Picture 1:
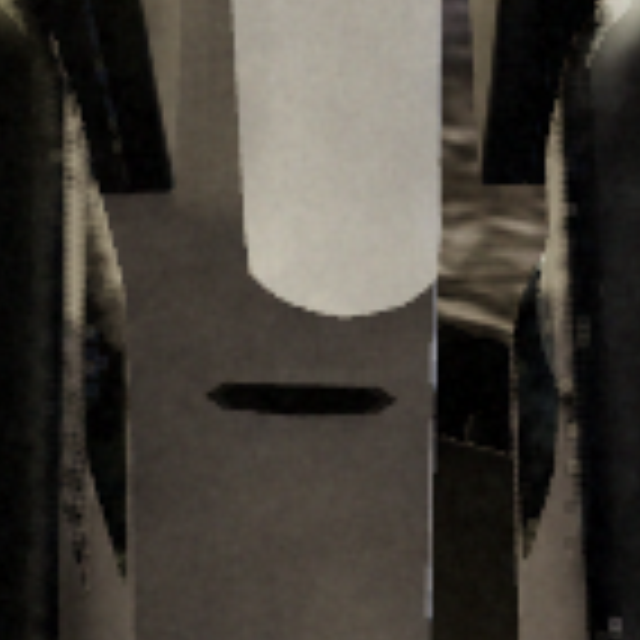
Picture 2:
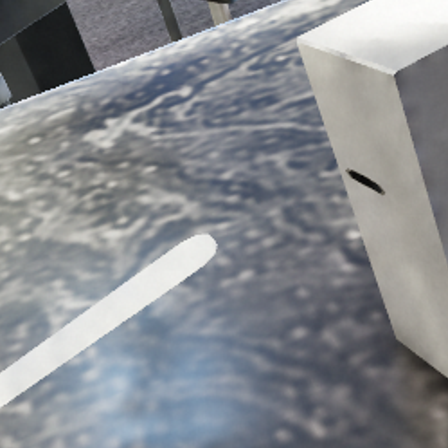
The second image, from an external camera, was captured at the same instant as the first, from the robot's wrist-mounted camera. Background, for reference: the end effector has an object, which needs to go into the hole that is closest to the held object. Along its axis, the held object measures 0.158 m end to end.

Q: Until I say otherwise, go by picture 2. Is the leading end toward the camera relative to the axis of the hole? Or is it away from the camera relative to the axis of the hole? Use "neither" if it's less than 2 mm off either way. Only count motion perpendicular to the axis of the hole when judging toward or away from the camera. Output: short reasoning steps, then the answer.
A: Picture 2: leading end at (211, 238), hole at (364, 180)
Picture 1: leading end at (346, 307), hole at (300, 400)
Let g be the gap along the axis, d the offset away from picture 2's camera, and s the offset downward in picture 2
s ≈ -4.4 mm
In picture 2 it looks 30.6 mm out along the axis: 0.94 g + 0.35 d = 30.6
In picture 1 it looks 4.3 mm across the axis (right is positive): 0.97 d - 0.25 s = 4.3
Solving: g = 31.3 mm, d = 3.3 mm
So: Away

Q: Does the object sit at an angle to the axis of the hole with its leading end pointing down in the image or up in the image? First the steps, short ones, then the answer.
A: Leading end at (211, 238)
30 mm back along its center line: (82, 333)
If it were straight, that would be at (70, 316)
The difference has a component of 20.3 px down in the image
At about 5.47 px/mm, that's 20.3 / 5.47 = 3.7 mm
Its tail end leans asin(3.7 / 30) = 7° that way, so its leading end points up in the image
So: Up

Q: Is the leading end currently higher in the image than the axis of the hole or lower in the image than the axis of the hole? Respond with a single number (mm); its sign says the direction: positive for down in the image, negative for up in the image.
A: -4.4

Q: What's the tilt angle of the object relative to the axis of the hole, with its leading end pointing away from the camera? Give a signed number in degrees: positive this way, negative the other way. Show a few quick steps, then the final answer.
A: If it were straight, the object would be seen about 79° from end-on
It's seen about 82° from end-on
Its tail end leans 82 - 79 = 3° away from the camera, so its leading end points toward the camera
So: -3
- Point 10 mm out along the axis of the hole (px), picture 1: (293, 364)
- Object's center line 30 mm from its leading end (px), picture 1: (326, 72)
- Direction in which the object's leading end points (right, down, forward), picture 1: [0.06, 0.52, 0.85]
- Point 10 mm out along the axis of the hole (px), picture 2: (321, 204)
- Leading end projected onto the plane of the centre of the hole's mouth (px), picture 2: (348, 163)
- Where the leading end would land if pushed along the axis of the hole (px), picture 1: (359, 429)
